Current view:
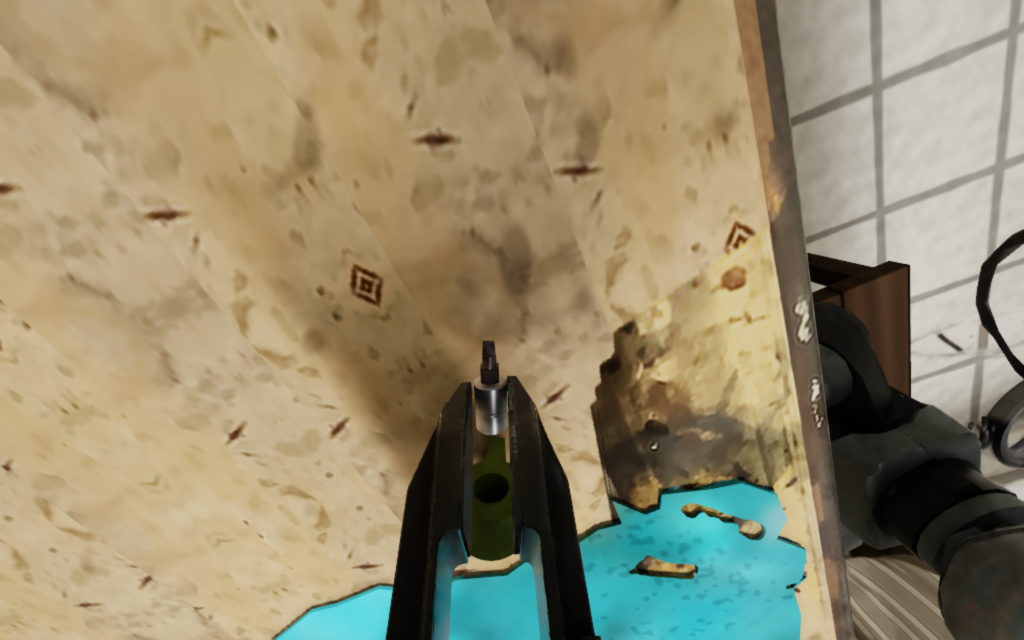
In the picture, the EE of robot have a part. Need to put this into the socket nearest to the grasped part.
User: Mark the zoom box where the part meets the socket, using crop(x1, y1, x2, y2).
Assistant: crop(370, 290, 640, 560)
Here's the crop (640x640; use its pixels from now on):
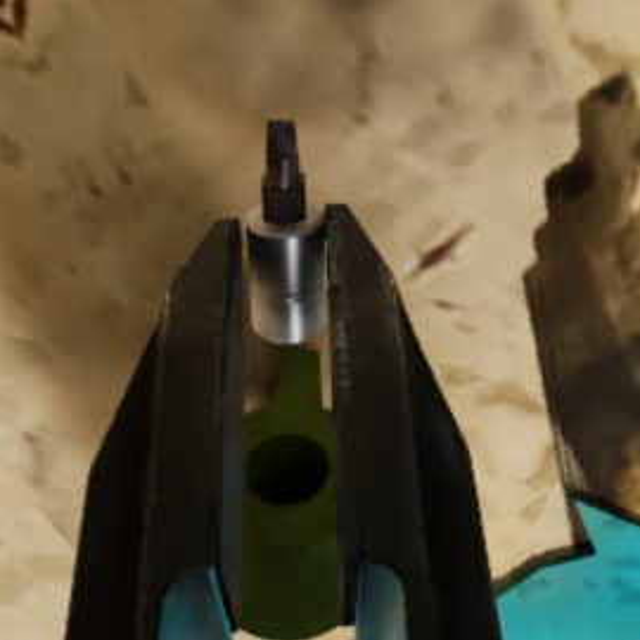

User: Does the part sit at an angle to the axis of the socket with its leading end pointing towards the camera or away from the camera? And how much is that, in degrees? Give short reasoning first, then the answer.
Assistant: Leading end at [289, 322]
30 mm back along its center line: [282, 152]
If it were straight, that would be at [281, 153]
The difference has a component of 1.4 px away from the camera
At about 3.14 px/mm, that's 1.4 / 3.14 = 0.4 mm
Its back end leans asin(0.4 / 30) = 1° that way, so its leading end points towards the camera
So: Towards, 1°

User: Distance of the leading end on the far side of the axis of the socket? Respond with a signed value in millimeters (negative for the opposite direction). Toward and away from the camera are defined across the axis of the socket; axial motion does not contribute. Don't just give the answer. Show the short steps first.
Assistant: Leading end at [289, 322], socket at [287, 467]
Gap along the axis ≈ 33.9 mm
Pushed straight in, it lands at [297, 481]
Its miss has a component of 14.4 px towards the camera
Scale that way ≈ 4.66 px/mm
Offset = 14.4 / 4.66 = 3.1 mm
So: -3.1

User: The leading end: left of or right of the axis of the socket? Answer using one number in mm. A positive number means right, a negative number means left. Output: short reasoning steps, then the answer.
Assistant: Leading end at [289, 322], socket at [287, 467]
Gap along the axis ≈ 33.9 mm
Pushed straight in, it lands at [297, 481]
Its miss has a component of 9.9 px right
Scale that way ≈ 5.71 px/mm
Offset = 9.9 / 5.71 = 1.7 mm
So: 1.7
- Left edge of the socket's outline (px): [243, 471]
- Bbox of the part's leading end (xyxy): [252, 299, 326, 346]
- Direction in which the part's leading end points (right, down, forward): [0.02, 0.93, 0.35]
